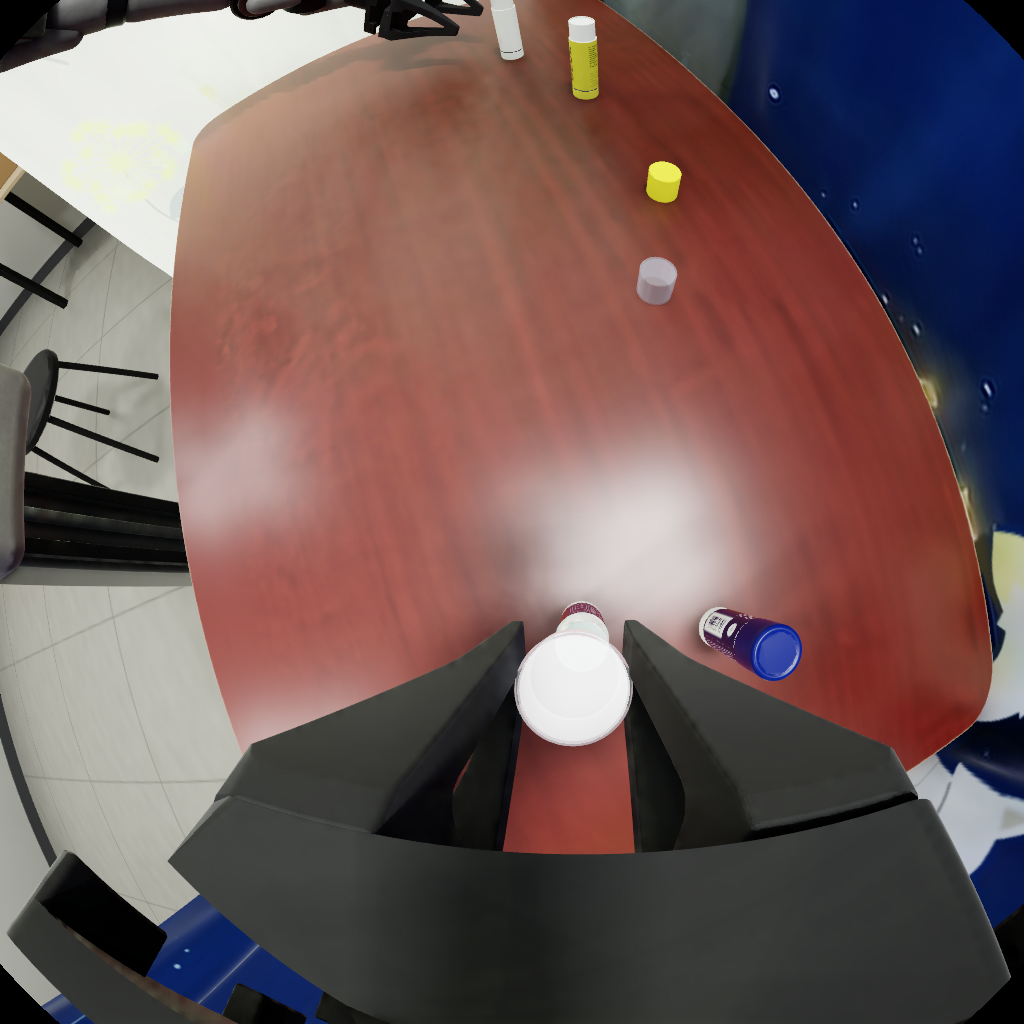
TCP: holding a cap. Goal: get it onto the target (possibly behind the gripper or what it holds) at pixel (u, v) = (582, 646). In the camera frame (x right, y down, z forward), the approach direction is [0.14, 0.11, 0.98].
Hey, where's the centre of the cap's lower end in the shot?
(574, 675)
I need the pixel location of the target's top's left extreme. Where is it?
(554, 646)
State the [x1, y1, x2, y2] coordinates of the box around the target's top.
[555, 619, 608, 672]
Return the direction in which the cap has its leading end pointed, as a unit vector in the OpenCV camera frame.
[0.14, 0.22, 0.97]
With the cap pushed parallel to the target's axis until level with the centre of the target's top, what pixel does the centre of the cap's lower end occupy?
(576, 635)
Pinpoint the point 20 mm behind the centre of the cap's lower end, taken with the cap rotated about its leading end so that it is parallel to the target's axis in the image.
(572, 696)
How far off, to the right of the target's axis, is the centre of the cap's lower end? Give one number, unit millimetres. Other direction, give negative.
-2
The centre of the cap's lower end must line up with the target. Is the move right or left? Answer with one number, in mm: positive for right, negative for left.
2
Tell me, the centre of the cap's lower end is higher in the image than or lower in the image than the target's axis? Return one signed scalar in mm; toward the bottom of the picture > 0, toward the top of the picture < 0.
-5
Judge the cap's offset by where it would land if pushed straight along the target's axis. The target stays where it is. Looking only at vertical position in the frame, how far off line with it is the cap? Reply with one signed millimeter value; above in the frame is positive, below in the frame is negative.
+5 mm
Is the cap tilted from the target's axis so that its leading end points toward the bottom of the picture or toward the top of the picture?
down
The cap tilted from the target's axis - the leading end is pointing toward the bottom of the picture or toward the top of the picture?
down
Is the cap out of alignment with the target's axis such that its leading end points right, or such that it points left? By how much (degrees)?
left, 0.4 deg
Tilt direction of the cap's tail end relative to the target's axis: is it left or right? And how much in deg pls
right, 0.4 deg
